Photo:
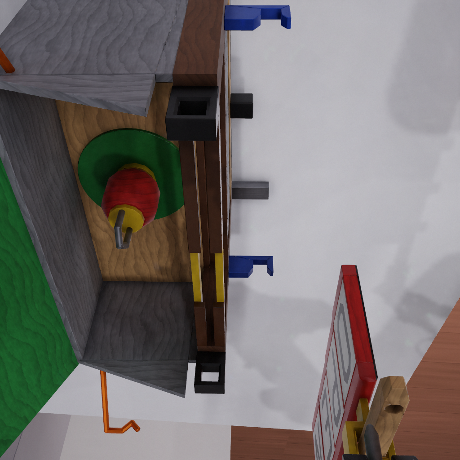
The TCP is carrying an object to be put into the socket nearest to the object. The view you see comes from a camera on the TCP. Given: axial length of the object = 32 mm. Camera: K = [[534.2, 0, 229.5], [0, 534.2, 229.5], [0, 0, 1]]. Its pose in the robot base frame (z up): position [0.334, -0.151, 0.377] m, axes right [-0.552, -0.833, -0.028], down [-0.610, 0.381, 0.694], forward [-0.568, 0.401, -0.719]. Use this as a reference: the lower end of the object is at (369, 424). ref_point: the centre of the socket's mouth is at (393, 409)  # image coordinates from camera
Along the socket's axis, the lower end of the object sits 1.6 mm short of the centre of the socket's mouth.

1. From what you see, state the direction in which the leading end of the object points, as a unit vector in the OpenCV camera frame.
[0.02, -0.74, 0.67]
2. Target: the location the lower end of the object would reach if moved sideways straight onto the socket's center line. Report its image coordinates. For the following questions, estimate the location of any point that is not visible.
(394, 413)
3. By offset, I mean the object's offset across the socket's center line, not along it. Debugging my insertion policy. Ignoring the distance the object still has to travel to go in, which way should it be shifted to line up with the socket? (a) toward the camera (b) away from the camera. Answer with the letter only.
a
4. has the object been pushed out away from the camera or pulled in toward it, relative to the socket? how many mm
pushed out away from the camera, 6.9 mm
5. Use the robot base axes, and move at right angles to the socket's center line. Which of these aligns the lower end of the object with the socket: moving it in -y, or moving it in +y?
-y
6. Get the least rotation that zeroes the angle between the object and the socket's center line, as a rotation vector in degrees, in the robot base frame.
[2, 3, 0]
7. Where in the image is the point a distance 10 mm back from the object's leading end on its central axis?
(373, 452)
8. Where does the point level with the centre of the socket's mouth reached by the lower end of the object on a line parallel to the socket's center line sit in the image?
(368, 420)
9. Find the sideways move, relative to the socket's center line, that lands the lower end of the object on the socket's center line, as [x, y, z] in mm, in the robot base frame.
[3.7, -11.2, 0.0]
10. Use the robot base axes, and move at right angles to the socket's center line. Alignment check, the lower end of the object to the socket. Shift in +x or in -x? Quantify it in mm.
+x, 3.7 mm
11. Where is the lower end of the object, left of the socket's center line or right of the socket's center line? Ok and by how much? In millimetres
Left, 9.6 mm
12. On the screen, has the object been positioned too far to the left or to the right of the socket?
It has been positioned too far to the left.
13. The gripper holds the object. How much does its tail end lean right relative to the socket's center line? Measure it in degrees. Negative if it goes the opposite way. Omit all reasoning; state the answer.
-1
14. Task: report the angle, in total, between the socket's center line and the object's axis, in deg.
4 deg
